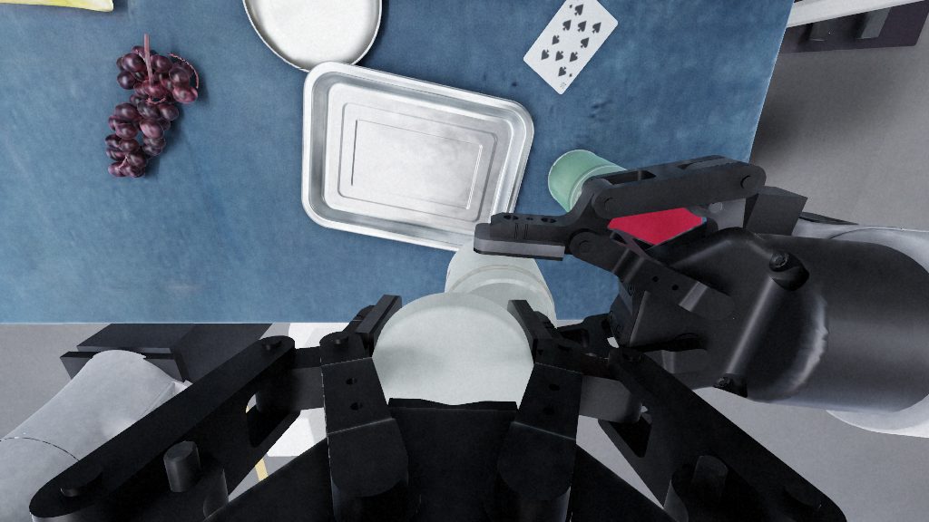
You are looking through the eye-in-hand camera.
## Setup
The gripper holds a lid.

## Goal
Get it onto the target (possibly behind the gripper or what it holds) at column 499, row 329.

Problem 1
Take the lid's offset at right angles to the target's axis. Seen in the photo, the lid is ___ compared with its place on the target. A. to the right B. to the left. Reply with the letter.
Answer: B

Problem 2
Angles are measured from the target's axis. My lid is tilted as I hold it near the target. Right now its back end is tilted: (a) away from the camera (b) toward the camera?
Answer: b

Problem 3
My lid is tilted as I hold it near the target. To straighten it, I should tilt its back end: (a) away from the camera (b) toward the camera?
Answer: a

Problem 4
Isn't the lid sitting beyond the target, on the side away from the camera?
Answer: No

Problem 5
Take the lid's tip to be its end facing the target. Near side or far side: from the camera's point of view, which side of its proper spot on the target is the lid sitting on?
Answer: Near side

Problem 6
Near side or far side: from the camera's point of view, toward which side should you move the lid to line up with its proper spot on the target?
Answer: Far side
